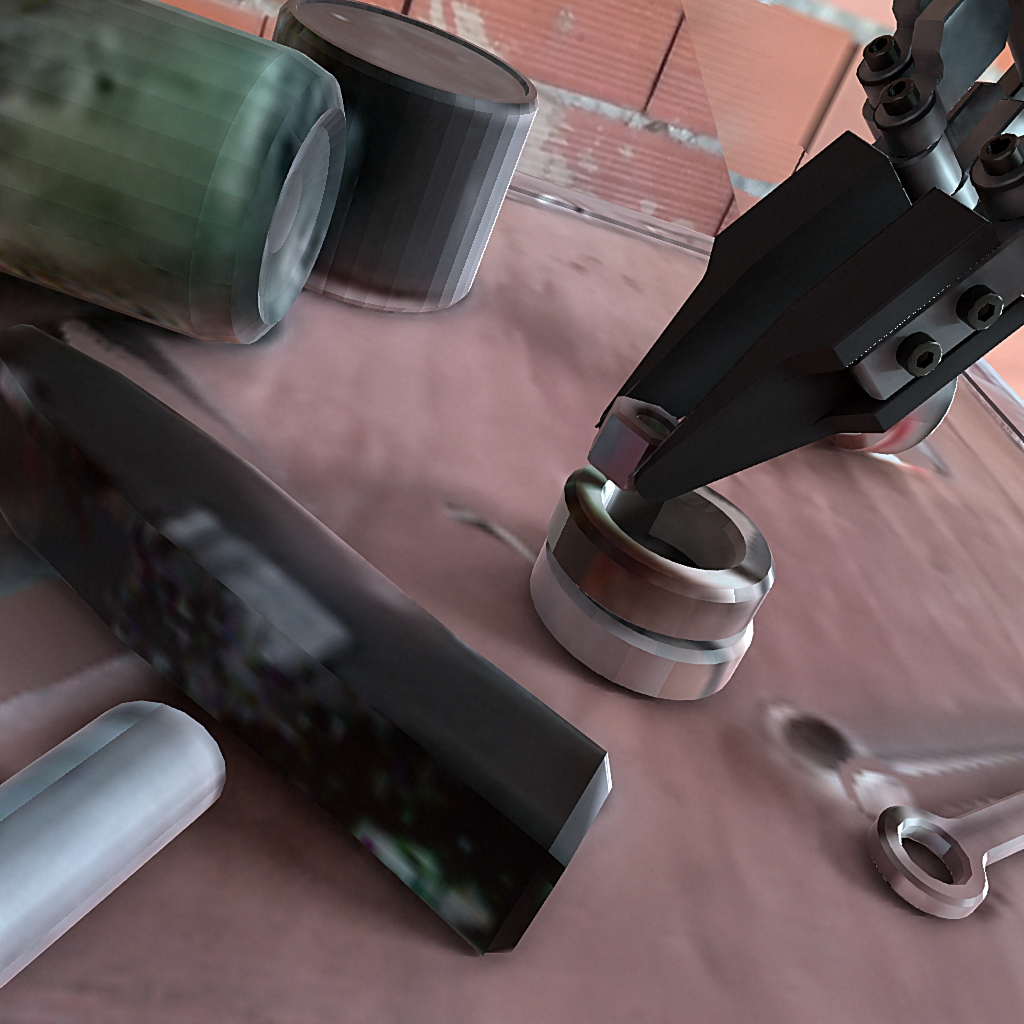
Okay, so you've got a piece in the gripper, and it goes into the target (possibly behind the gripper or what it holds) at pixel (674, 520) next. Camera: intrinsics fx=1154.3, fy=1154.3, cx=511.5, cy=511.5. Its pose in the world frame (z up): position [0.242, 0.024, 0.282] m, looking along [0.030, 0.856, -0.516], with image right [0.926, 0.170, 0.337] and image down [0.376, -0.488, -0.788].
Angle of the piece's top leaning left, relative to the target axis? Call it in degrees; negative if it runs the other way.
-4
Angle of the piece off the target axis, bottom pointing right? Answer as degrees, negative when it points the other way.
-4
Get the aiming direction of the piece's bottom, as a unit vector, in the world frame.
[-0.08, -0.06, -0.99]
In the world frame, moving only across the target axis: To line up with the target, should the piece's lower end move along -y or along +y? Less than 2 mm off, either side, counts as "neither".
+y
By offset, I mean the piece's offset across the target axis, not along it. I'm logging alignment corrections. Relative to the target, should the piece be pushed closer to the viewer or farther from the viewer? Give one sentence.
It should be pushed farther from the viewer.
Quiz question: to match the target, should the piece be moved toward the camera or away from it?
Away from it
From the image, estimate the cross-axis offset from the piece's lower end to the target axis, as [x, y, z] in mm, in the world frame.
[11.0, 3.0, 0.0]
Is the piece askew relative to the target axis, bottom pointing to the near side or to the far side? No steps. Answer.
Near side
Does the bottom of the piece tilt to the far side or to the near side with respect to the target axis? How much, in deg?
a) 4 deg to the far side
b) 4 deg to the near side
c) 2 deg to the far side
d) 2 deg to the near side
b
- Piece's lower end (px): [626, 472]
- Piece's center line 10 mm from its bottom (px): [656, 421]
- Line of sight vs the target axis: 62 deg
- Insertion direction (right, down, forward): [-0.34, 0.79, 0.52]
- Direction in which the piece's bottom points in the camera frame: [-0.42, 0.79, 0.46]
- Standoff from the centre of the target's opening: 6.4 mm
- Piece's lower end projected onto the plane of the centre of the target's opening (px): [611, 504]
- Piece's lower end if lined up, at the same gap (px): [690, 489]
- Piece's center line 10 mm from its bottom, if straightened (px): [651, 421]
